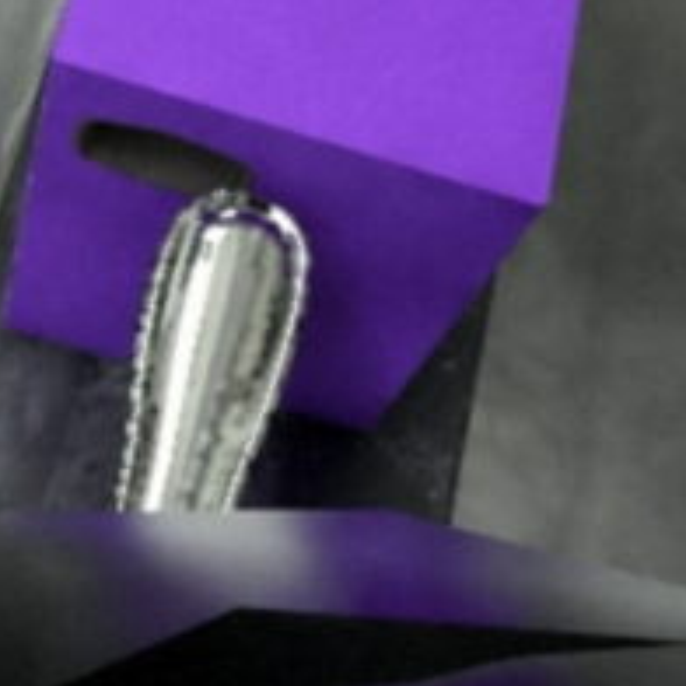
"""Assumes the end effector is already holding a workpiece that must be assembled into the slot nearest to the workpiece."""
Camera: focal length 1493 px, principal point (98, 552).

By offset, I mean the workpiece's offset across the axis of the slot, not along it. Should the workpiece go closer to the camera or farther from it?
Closer
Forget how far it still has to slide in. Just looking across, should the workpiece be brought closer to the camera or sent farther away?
closer
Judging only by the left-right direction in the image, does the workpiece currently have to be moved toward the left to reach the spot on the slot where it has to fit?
Yes
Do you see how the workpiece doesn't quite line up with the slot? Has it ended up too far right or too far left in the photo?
It's ended up too far right.
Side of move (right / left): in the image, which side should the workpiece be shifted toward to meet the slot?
Left
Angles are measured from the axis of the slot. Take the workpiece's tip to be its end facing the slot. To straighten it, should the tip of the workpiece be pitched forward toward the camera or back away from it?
The tip should be pitched back away from the camera.
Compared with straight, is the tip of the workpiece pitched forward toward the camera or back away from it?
The tip is pitched forward toward the camera.
